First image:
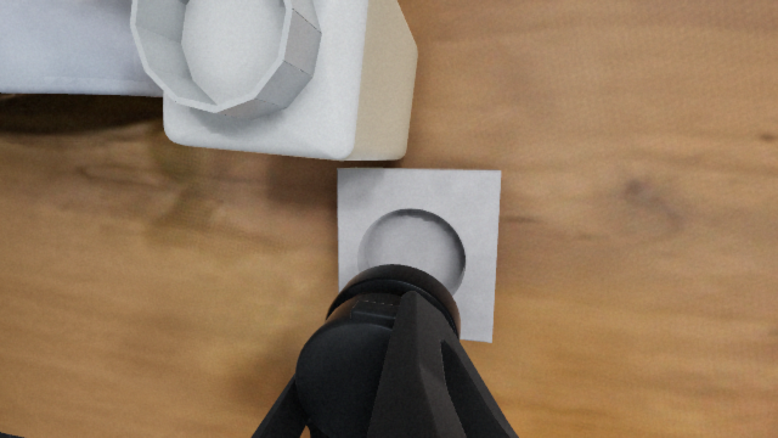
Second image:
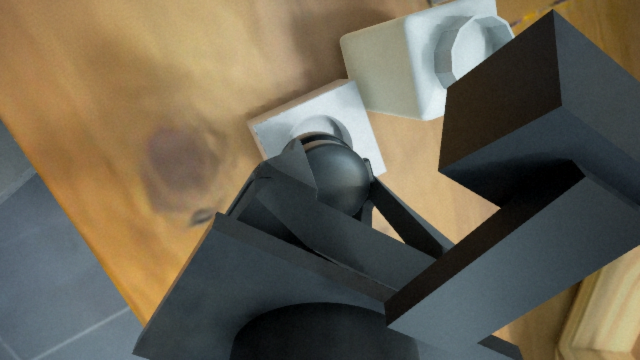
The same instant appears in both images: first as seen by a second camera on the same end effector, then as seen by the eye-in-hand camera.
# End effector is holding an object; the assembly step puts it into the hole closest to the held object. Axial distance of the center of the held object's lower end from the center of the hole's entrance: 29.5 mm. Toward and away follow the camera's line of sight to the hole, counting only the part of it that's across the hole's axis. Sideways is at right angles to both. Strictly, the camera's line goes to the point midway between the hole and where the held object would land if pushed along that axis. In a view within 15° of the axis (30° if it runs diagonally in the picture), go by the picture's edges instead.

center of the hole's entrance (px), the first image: (409, 262)
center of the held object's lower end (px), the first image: (396, 321)
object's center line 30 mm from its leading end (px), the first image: (377, 379)
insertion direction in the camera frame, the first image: [0.21, -0.15, 0.97]
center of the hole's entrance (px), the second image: (320, 150)
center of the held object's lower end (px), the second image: (315, 169)
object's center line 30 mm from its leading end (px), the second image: (328, 186)
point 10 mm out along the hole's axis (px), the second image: (325, 153)
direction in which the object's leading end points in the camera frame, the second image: [-0.22, -0.30, 0.93]
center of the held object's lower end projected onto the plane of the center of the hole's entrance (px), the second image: (301, 159)
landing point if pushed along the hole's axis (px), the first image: (409, 293)
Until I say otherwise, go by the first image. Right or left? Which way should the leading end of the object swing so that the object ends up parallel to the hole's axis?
right
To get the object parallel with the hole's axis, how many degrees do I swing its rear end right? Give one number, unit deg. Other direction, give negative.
-4
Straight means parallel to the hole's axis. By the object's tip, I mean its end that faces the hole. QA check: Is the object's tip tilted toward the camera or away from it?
The tip is tilted 6° toward the camera.
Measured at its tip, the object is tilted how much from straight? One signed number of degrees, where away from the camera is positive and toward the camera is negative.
-6°
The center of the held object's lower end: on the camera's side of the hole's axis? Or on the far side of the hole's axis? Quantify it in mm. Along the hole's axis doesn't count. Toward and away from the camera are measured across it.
far side, 12.3 mm
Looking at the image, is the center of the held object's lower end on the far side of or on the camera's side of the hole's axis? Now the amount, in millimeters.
far side, 12.3 mm
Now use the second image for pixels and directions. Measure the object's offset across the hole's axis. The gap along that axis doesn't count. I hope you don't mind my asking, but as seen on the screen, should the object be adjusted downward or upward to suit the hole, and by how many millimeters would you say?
Upward, 11.1 mm
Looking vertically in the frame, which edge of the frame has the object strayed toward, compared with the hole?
The bottom edge
